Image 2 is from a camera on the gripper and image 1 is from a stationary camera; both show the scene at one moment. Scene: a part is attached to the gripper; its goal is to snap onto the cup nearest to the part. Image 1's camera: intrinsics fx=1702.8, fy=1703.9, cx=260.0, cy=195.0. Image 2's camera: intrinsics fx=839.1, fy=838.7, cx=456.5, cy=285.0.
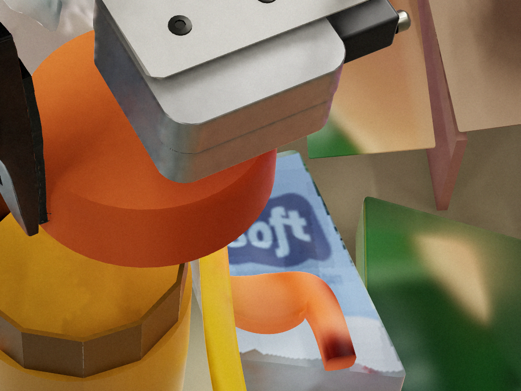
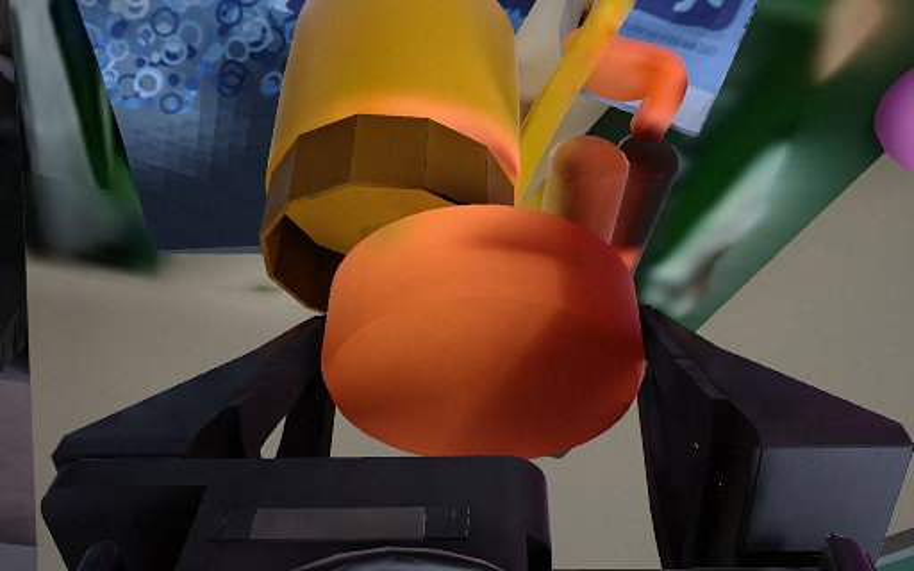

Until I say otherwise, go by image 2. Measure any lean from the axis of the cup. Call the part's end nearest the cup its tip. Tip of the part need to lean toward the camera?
Yes
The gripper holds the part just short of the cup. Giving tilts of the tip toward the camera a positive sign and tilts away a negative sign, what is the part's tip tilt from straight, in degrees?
-5°
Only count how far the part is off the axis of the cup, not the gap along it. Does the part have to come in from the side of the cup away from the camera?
No
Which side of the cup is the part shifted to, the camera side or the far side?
The camera side, 6.9 mm.
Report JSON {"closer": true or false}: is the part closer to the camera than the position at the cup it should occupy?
{"closer": true}
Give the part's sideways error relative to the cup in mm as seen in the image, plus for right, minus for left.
+23.3 mm
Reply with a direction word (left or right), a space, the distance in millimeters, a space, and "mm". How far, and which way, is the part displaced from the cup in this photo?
right 23.3 mm
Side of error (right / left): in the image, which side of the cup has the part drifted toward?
Right
